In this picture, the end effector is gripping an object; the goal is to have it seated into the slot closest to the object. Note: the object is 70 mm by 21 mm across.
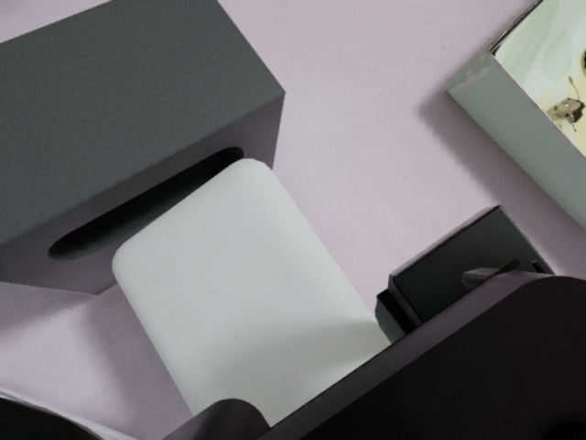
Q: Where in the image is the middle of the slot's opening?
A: (156, 202)
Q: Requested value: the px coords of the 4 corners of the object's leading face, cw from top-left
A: (111, 248), (239, 153), (248, 161), (129, 248)
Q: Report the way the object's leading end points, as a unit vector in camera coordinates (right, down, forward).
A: [-0.56, -0.81, 0.17]
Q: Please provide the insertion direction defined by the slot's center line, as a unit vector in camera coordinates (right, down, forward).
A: [-0.57, -0.81, 0.15]
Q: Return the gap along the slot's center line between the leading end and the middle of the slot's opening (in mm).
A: 2.9
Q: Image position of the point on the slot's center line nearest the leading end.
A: (160, 209)
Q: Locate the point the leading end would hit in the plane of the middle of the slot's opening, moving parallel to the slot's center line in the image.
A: (177, 197)
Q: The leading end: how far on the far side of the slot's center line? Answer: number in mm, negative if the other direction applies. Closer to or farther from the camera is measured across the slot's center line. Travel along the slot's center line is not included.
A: +5.8
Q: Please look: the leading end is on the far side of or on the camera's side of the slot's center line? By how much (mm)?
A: 5.8 mm to the far side
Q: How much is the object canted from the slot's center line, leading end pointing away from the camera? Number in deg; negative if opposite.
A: +1
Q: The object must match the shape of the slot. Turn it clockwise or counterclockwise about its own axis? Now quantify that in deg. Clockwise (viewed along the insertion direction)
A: 19° clockwise
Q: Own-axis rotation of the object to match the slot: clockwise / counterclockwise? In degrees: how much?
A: 19° clockwise
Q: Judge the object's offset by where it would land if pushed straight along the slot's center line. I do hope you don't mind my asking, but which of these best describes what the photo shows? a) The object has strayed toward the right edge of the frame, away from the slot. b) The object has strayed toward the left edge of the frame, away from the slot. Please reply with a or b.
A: a
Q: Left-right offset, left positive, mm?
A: -7.3 mm
